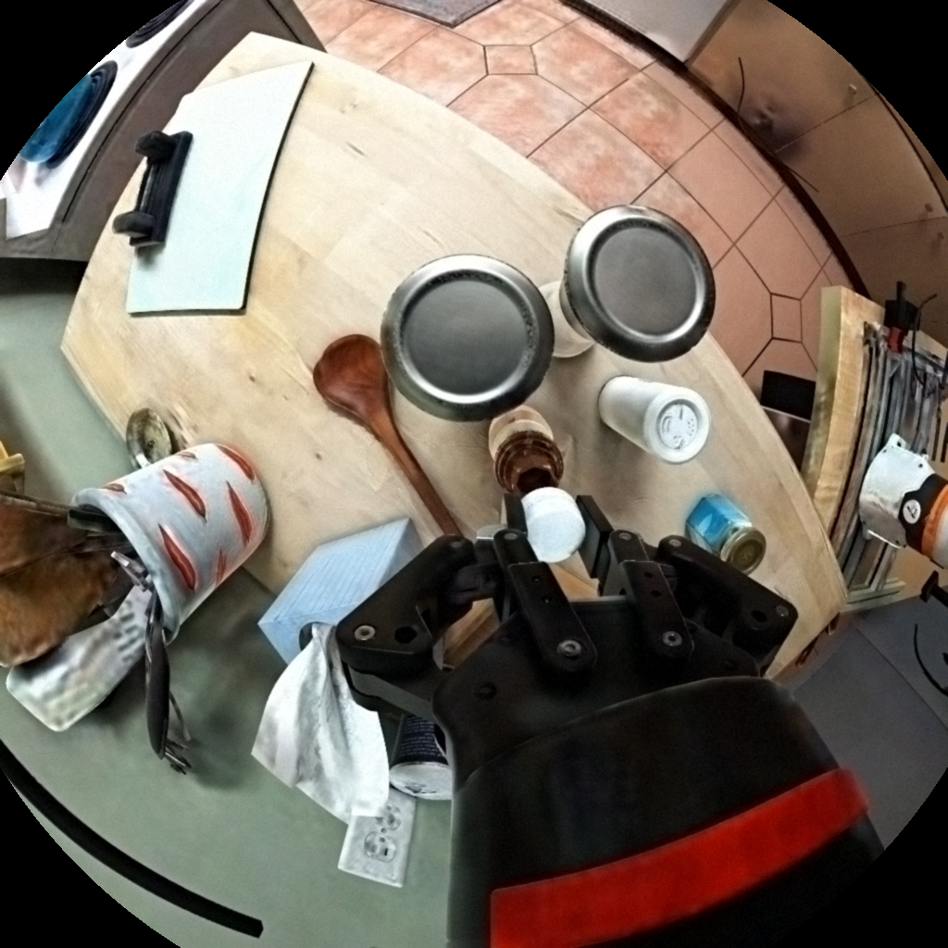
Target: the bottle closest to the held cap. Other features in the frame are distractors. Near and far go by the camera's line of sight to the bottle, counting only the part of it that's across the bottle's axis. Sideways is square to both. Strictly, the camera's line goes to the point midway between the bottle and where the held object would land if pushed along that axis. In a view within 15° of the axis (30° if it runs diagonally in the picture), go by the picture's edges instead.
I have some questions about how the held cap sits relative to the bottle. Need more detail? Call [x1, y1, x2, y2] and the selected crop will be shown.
[480, 430, 610, 560]
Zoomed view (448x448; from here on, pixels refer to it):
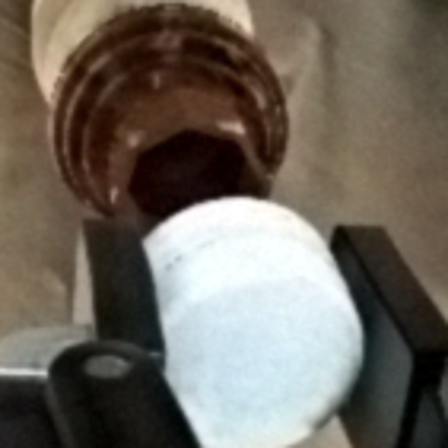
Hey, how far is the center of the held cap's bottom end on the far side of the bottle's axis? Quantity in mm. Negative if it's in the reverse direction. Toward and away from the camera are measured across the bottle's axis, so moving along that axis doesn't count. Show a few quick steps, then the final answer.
Leading end at (228, 296), bottle at (192, 195)
Gap along the axis ≈ 26.8 mm
Pushed straight on, it lands at (205, 225)
Its miss has a component of 31.9 px away from the camera
Scale that way ≈ 6.11 px/mm
Offset = 31.9 / 6.11 = 5.2 mm
Final answer: 5.2
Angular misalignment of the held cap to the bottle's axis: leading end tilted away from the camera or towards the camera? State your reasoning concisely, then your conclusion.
If it were straight, the held cap would be seen about 25° from end-on
It's seen about 30° from end-on
Its back end leans 30 - 25 = 5° away from the camera, so its leading end points towards the camera
Final answer: Towards
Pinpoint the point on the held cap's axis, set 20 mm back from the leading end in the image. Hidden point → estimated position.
(255, 373)
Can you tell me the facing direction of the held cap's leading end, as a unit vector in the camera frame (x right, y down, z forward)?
[0.00, -0.37, 0.93]
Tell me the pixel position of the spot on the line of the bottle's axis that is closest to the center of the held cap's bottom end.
(214, 263)
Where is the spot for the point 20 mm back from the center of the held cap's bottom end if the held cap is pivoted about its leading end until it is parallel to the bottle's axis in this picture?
(250, 363)
